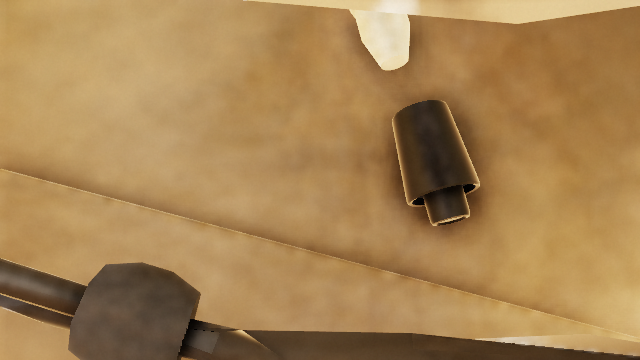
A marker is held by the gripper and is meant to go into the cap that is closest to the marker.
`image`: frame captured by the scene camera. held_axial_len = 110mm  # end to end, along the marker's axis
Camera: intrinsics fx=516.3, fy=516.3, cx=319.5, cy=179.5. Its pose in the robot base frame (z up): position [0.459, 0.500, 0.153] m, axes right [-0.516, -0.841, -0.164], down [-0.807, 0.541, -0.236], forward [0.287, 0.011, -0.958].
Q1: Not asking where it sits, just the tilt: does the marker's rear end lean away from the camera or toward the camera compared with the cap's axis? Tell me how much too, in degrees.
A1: 0°

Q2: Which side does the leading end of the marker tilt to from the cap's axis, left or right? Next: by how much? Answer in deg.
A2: 0°

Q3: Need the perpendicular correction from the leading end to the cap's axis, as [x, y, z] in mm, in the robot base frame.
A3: [-0.8, -2.3, 1.8]

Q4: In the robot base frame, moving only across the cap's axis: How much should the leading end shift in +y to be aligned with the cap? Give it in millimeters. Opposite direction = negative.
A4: -2.3

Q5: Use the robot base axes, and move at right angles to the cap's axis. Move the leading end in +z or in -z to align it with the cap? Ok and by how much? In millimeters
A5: +z, 1.8 mm

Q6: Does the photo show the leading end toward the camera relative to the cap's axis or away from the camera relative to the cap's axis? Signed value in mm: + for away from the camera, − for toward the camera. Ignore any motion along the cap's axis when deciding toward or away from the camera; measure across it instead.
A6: 1.5

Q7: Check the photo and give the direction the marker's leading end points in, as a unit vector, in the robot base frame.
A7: [-0.95, 0.32, 0.00]

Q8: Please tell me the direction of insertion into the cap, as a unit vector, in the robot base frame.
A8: [-0.95, 0.32, 0.01]

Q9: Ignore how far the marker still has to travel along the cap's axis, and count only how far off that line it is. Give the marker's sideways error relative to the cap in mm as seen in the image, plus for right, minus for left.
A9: -2.6 mm

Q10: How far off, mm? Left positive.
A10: 2.6 mm

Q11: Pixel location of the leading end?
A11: [394, 62]

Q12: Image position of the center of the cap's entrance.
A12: [419, 113]

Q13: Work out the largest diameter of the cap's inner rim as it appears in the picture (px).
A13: 56 px

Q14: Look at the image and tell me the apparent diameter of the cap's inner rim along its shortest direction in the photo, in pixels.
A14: 19 px

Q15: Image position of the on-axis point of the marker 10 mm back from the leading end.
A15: [385, 32]

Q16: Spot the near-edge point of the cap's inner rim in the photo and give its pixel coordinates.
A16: [416, 104]

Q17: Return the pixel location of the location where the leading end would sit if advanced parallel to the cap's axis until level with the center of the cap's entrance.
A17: [410, 118]
